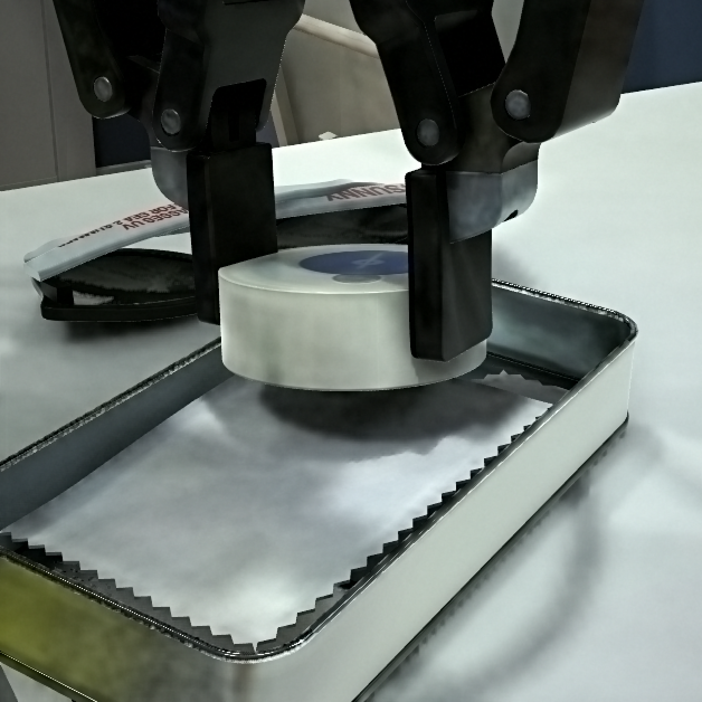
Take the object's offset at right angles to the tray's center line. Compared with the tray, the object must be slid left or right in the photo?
Left

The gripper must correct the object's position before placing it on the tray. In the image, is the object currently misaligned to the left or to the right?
To the right

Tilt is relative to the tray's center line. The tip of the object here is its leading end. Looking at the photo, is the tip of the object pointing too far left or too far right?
It's pointing too far right.

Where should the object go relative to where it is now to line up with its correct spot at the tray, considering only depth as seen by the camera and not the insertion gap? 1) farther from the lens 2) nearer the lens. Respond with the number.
2

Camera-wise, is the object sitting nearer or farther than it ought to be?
farther

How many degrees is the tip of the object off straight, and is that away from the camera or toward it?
13°, toward the camera
